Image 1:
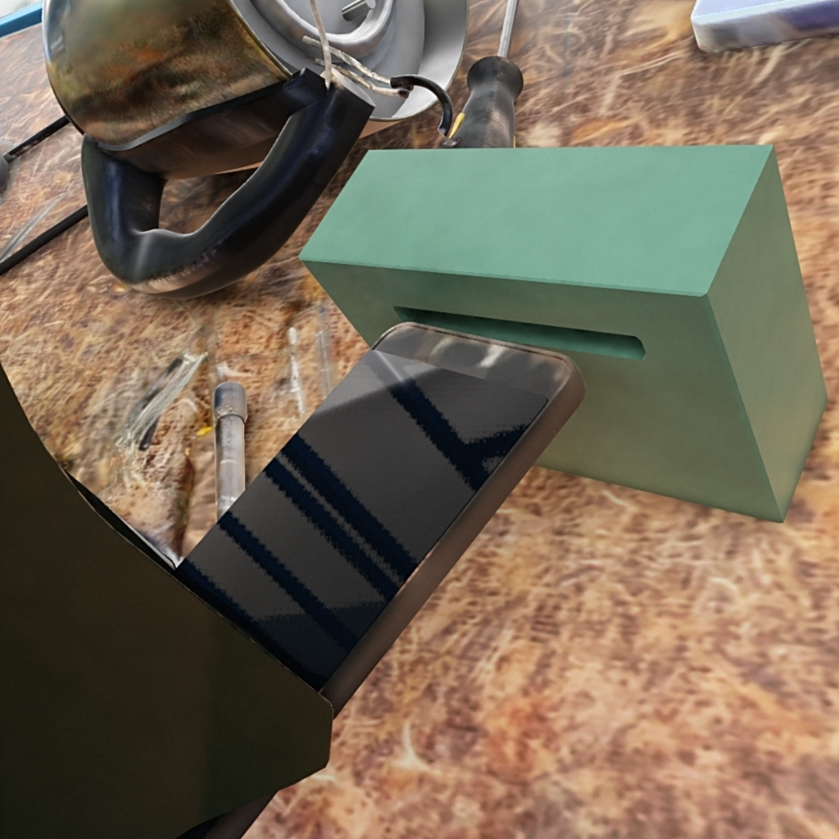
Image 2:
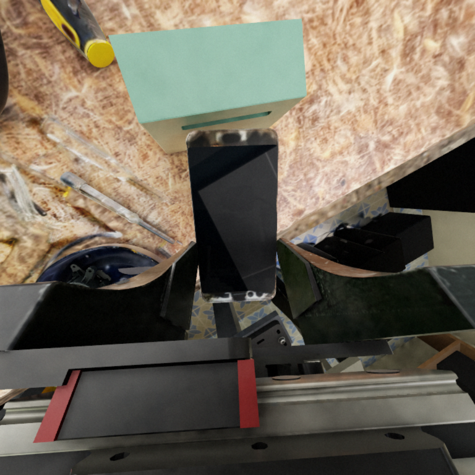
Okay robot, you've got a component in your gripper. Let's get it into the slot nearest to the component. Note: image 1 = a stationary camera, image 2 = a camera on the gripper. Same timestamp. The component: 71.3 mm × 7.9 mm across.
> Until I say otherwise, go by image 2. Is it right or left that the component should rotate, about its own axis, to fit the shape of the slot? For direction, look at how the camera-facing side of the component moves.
Right

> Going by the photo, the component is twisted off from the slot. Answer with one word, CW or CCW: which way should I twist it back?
CW

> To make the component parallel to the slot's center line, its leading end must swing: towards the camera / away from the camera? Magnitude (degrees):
Towards, 6°

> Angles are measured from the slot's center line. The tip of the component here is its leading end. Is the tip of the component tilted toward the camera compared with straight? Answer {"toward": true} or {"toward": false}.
{"toward": false}

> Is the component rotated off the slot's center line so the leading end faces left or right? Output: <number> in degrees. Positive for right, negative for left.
10

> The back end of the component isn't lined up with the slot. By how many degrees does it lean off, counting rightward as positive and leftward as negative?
-10°

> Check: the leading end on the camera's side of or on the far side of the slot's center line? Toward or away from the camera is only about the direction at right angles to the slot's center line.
Camera's side

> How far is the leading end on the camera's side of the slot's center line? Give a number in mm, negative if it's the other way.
5.3

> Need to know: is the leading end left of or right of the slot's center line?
Right

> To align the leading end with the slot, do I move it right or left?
Left

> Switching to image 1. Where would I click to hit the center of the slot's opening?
(509, 331)

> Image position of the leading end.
(487, 345)

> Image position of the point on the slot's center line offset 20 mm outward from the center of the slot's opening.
(474, 396)

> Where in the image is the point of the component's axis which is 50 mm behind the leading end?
(355, 503)

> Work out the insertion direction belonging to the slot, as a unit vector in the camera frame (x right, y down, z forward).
[0.46, -0.82, 0.35]

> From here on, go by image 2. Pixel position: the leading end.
(232, 130)

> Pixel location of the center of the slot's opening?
(227, 120)

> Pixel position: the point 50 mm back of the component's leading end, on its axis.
(234, 197)

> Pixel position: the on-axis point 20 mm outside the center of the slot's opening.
(233, 148)

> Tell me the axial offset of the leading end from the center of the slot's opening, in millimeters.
8.6 mm

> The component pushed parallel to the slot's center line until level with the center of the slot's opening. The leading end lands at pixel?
(229, 117)

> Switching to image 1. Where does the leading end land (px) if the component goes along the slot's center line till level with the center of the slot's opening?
(502, 317)

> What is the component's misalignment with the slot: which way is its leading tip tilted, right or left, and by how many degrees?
Right, 11 degrees

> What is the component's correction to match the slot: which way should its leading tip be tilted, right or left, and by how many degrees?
Left, 11 degrees
